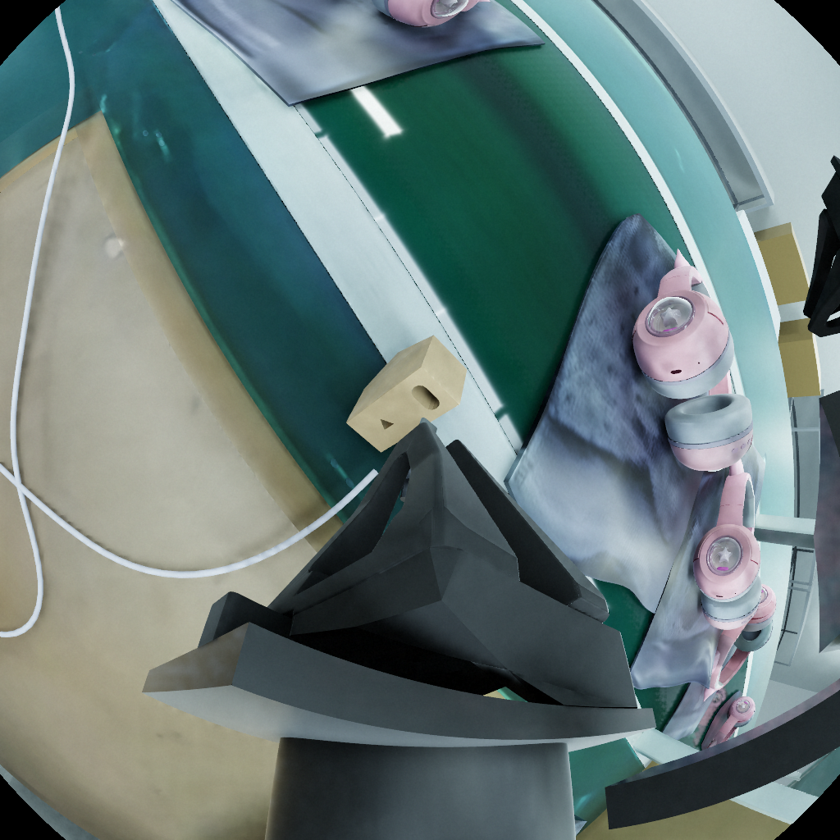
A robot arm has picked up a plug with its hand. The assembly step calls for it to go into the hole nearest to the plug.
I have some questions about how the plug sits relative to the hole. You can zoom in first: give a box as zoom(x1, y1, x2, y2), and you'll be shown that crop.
zoom(370, 350, 470, 450)
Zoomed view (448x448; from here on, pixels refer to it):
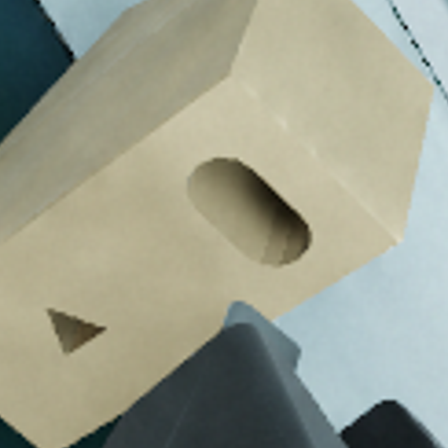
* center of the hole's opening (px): [248, 213]
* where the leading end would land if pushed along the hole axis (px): [286, 258]
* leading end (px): [265, 329]
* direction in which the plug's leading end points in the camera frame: [0.24, -0.73, 0.64]

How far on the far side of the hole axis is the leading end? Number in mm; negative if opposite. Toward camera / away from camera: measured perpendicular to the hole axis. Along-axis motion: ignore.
4

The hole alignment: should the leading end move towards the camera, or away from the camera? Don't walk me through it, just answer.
towards
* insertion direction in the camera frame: [0.21, -0.64, 0.74]

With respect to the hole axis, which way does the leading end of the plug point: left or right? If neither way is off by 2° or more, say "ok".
ok

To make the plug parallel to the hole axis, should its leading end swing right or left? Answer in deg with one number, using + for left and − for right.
0

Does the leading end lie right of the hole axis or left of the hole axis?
right

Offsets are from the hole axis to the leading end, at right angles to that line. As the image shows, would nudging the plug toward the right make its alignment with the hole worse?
Yes
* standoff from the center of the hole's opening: 10 mm
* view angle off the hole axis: 39°

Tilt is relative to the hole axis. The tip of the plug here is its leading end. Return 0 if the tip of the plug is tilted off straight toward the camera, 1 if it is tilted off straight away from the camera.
0

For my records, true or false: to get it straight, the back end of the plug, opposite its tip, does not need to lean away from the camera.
True
